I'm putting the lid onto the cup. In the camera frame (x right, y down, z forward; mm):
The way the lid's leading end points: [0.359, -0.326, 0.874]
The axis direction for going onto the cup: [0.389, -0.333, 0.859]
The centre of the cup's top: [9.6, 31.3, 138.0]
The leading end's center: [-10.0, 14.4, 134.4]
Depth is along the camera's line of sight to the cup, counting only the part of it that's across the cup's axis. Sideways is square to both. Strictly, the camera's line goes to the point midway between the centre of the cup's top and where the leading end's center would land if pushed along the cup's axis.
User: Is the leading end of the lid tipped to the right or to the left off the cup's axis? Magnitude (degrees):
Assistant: 1° left
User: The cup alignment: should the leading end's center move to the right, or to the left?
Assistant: Right
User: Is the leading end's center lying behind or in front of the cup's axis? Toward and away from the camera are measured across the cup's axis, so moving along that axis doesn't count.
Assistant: In front
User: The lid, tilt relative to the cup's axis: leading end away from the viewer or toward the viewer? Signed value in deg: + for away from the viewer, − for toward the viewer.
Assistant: 2
